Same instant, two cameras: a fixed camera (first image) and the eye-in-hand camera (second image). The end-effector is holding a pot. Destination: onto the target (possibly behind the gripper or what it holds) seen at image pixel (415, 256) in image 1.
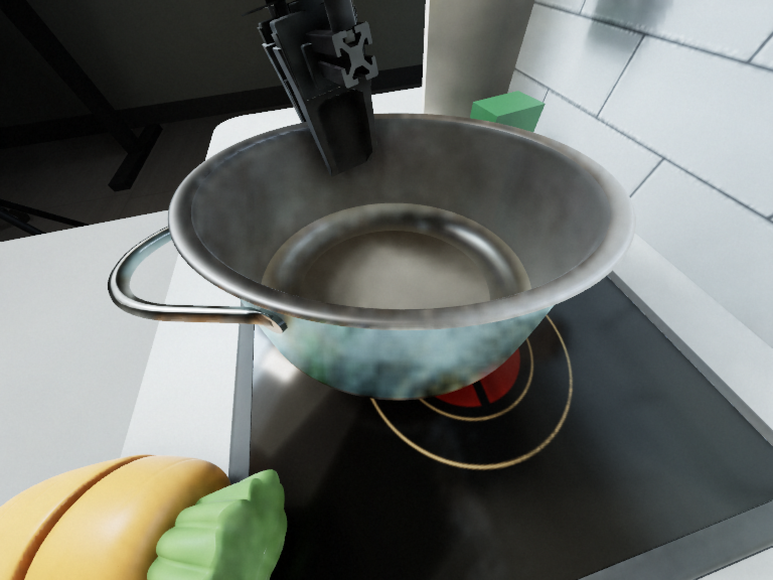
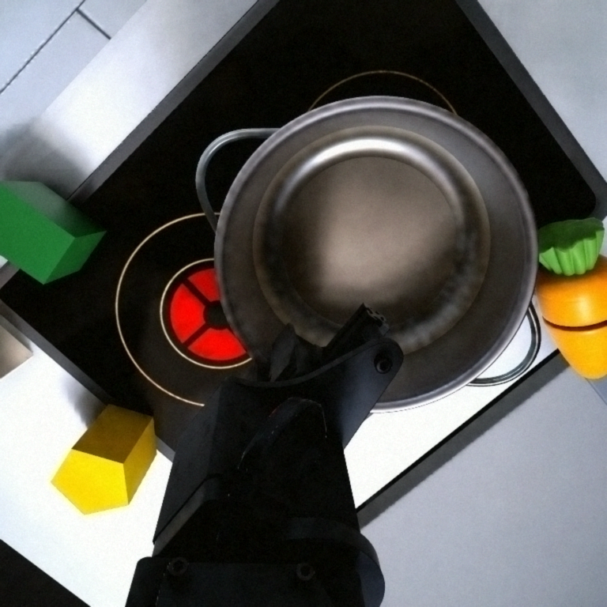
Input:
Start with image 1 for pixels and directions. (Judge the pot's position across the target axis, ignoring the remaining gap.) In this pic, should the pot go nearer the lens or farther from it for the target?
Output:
Farther
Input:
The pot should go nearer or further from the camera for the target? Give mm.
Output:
Further, 30.9 mm.
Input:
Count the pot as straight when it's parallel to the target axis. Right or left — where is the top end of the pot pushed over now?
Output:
It is pushed over to the right.
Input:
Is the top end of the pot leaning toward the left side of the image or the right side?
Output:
Right side
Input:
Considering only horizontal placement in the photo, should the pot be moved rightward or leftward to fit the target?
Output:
It should be moved rightward.
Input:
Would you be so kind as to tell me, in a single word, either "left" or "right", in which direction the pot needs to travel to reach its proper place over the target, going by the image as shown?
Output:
right
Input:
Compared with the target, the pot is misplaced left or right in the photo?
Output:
Left
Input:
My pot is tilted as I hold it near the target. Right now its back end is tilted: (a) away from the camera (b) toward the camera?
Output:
a
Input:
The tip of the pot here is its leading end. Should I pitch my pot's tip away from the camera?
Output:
Yes.
